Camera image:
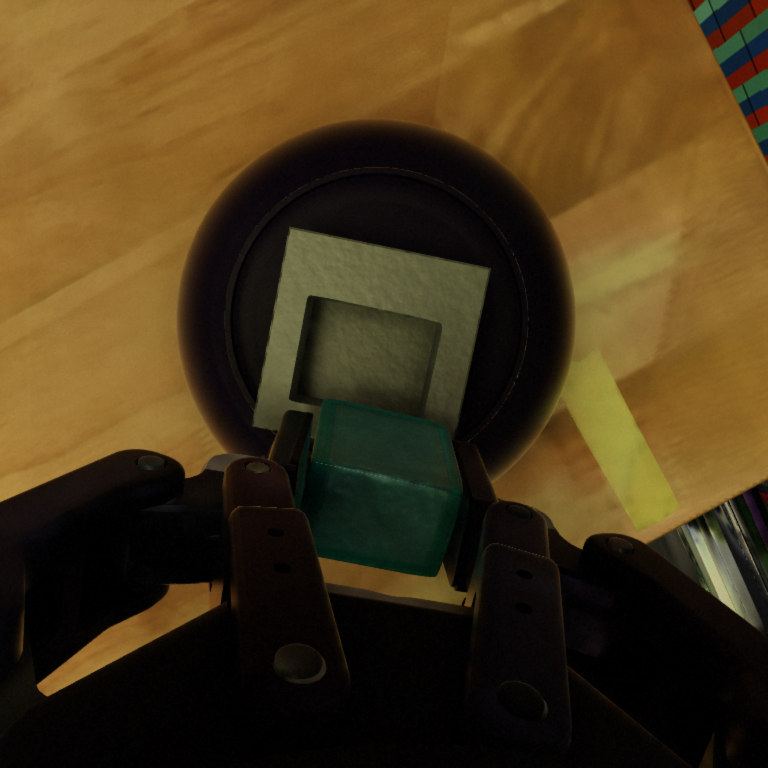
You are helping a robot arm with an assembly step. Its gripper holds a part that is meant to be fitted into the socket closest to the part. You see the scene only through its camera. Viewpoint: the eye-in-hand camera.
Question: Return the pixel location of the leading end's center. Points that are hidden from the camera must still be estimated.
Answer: (375, 451)

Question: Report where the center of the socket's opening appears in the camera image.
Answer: (365, 361)

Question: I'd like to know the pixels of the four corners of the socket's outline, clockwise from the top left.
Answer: (308, 294), (443, 321), (421, 427), (287, 400)

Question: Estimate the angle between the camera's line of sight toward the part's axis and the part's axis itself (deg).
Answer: 26°

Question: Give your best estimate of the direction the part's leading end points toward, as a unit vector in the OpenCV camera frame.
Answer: [-0.02, -0.34, 0.94]

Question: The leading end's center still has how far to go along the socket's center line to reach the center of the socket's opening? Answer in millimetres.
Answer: Can't tell exactly when looking along the axis: roughly 3 to 23 mm. A look from the side would help.

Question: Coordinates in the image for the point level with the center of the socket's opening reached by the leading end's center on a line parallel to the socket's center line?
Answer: (375, 441)

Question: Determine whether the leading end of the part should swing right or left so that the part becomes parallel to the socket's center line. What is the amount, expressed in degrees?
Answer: Right, 1°

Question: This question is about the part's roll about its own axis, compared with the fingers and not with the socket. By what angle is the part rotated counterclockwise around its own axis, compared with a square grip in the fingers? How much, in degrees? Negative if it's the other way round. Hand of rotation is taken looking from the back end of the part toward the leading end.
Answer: -2

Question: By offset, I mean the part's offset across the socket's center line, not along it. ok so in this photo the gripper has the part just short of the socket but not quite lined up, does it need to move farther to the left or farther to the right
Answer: farther to the left

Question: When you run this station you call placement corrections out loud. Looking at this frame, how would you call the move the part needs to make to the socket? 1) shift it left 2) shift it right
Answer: 1

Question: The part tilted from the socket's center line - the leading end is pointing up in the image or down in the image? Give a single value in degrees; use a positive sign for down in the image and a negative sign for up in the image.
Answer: -16

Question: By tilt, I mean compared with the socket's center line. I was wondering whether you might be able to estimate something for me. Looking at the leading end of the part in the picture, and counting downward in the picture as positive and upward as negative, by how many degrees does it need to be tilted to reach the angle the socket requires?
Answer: +16°

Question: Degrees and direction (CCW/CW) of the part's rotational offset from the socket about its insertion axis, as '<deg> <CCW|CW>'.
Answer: 2 CW

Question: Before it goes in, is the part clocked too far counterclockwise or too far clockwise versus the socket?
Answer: clockwise

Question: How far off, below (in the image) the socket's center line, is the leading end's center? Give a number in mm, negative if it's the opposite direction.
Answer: 23.2

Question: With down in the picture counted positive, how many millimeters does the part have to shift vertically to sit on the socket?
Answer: -23.2 mm
